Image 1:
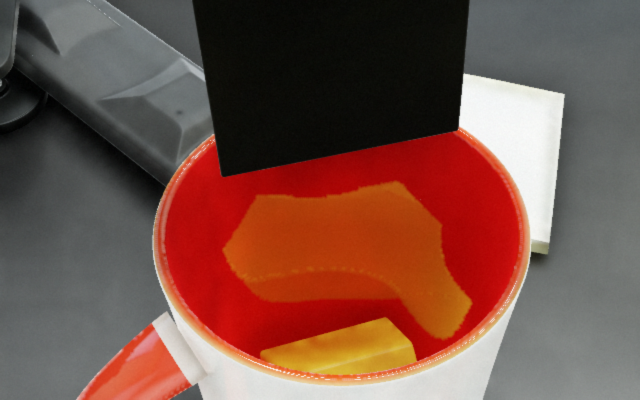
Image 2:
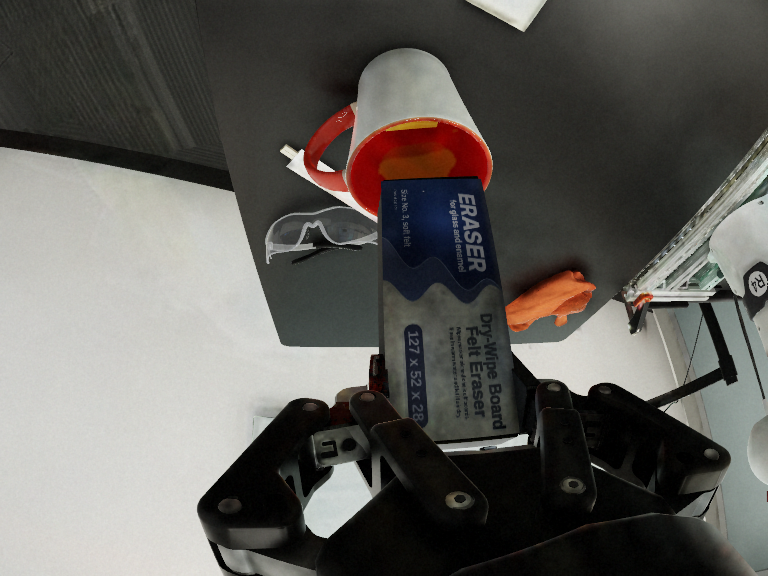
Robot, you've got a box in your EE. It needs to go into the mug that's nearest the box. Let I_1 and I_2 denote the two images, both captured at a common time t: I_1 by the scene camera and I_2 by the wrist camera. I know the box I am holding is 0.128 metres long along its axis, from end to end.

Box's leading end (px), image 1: (326, 110)
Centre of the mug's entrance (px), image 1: (341, 223)
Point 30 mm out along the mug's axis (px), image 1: (340, 134)
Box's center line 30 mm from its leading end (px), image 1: (325, 10)
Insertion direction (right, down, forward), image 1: [0.02, 0.66, 0.75]
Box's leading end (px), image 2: (426, 195)
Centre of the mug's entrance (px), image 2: (420, 177)
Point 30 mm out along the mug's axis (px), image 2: (426, 214)
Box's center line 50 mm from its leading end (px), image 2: (438, 275)
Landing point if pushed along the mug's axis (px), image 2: (420, 163)
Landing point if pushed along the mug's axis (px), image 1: (327, 187)

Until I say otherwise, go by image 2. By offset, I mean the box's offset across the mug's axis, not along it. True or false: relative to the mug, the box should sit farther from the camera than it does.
True

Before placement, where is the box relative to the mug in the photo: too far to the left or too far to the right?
It's too far to the right.

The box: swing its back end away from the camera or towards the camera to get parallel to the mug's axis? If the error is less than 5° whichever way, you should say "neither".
neither

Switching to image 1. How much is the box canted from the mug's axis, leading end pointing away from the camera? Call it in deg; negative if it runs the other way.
1.9

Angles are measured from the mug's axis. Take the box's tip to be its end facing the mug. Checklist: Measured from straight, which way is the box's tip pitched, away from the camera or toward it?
The tip is pitched 1.9° away from the camera.
